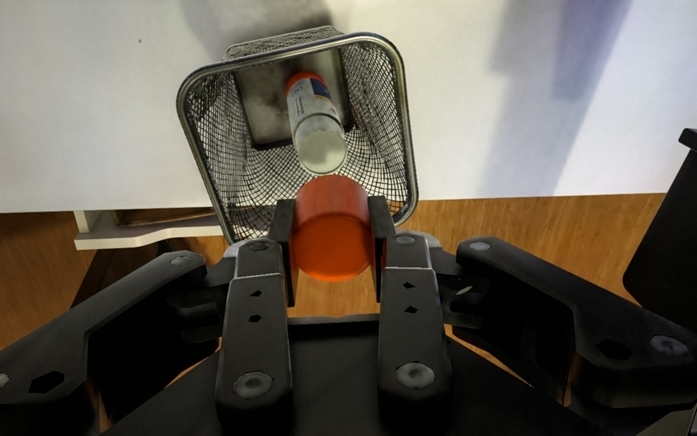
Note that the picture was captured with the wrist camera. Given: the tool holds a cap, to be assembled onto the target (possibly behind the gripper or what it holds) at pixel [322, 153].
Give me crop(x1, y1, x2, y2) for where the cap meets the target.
crop(170, 40, 410, 280)
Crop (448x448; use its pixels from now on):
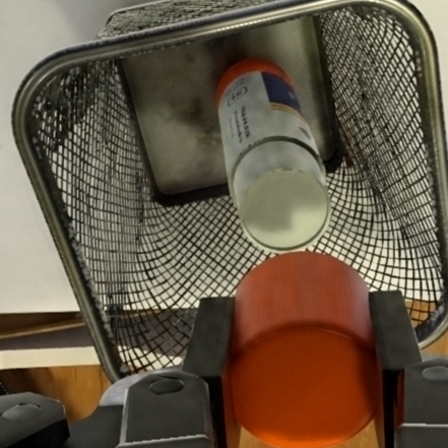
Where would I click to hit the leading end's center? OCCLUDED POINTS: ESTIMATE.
(302, 314)
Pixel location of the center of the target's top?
(285, 211)
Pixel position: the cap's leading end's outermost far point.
(317, 371)
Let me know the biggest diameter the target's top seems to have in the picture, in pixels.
93 px
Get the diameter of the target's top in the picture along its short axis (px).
84 px
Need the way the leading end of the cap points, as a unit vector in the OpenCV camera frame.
[-0.05, -0.53, 0.84]
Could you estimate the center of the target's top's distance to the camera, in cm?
23.6 cm
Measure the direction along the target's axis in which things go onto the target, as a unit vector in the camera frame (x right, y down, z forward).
[-0.15, -0.52, 0.84]
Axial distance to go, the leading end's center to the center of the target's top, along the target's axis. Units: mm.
64.9 mm
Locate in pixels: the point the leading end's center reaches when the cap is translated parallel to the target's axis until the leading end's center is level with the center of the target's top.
(271, 184)
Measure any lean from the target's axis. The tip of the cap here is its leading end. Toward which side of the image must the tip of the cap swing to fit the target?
Left
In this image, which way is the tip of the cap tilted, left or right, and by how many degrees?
Right, 6 degrees
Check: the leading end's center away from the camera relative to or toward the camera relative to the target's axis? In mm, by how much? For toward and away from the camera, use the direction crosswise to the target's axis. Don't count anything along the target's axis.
Toward, 8.2 mm
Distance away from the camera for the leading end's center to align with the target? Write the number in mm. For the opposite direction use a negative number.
8.2
